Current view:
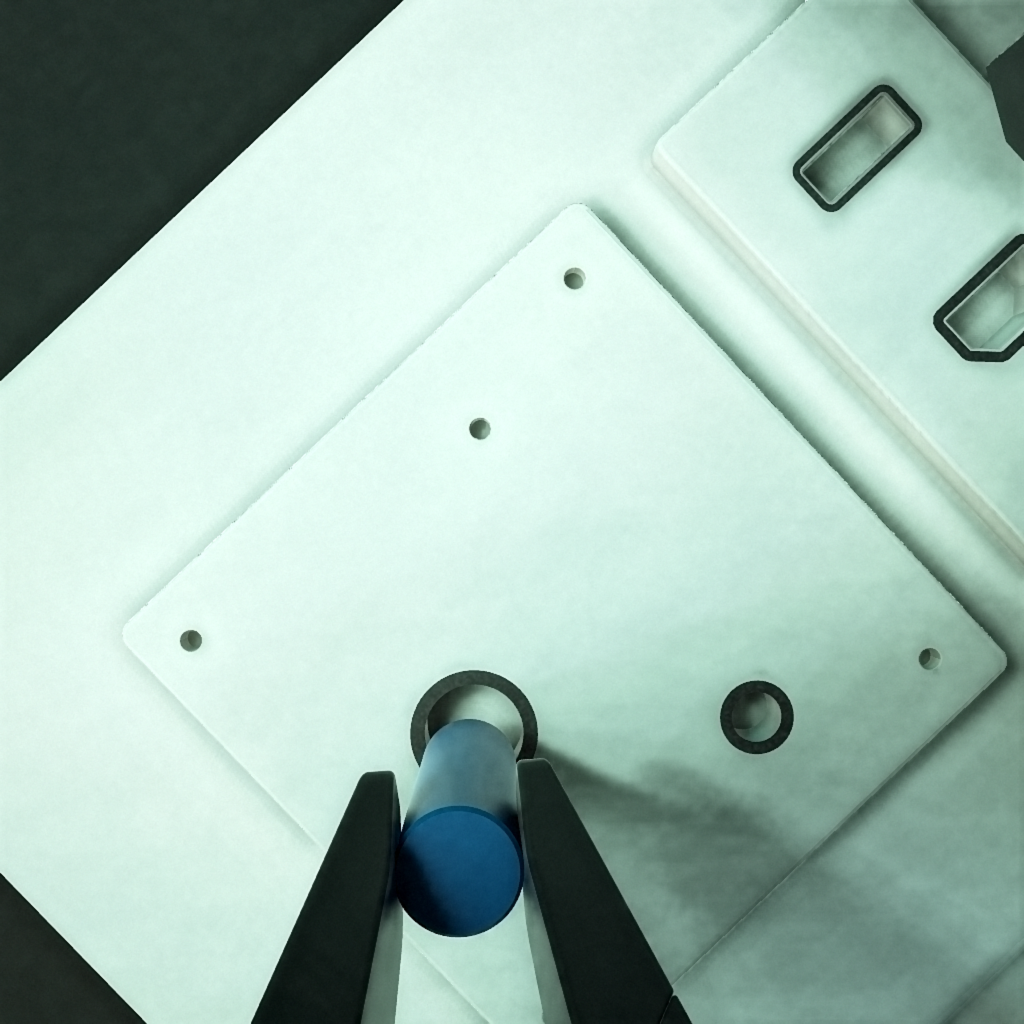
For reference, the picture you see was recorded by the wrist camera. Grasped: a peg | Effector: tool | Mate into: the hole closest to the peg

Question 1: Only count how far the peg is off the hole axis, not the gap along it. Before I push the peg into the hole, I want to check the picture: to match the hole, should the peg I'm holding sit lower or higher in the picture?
higher
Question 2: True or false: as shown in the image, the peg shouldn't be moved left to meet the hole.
True
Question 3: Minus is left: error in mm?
-1 mm
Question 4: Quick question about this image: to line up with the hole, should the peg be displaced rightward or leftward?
It should be displaced rightward.
